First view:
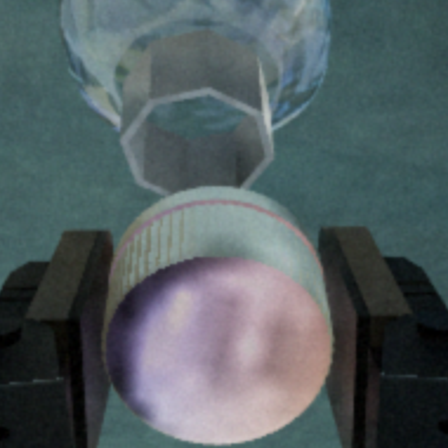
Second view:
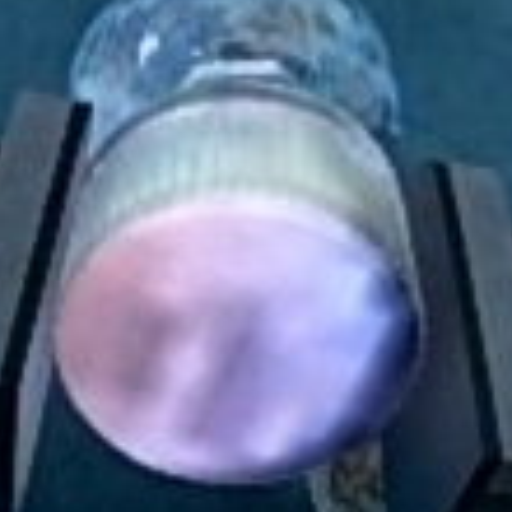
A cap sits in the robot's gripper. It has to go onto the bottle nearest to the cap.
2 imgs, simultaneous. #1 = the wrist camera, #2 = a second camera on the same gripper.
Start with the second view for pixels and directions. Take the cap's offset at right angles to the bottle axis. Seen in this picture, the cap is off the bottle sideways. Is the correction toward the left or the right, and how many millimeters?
Toward the right, 3 mm
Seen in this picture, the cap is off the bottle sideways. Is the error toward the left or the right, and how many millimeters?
Toward the left, 3 mm
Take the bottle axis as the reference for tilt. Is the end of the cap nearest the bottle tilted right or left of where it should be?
right
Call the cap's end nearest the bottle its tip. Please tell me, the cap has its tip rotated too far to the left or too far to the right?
Too far to the right.
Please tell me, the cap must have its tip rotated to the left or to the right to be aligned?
To the left.
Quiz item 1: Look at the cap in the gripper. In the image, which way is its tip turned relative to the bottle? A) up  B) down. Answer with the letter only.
A
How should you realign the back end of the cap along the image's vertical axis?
Tilt it up
